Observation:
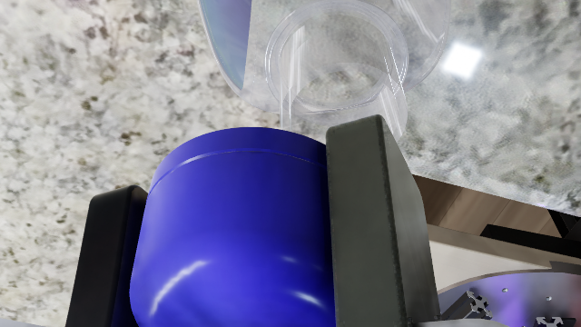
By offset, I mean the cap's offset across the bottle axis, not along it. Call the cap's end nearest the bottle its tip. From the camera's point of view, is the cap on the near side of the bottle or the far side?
The near side.
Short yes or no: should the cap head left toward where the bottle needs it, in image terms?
No
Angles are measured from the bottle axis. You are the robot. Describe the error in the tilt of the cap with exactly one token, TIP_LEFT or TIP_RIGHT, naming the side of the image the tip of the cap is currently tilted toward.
TIP_RIGHT
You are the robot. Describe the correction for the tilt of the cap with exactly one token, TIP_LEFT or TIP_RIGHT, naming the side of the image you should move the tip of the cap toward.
TIP_LEFT
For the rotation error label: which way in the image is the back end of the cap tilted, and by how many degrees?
Left, 3°
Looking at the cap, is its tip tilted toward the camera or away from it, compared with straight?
toward
